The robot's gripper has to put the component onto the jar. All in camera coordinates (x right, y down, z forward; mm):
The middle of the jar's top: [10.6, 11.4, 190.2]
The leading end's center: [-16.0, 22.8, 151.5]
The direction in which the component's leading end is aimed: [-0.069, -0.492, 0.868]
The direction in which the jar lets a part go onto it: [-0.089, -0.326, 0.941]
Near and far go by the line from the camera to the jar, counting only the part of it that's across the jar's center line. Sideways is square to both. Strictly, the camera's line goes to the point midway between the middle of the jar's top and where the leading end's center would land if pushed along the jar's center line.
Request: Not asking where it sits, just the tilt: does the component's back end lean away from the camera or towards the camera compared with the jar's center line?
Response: Away
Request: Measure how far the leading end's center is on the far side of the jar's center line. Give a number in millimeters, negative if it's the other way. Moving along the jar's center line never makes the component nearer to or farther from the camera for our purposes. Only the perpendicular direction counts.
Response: -6
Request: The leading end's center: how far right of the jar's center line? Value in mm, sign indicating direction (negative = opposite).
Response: -29
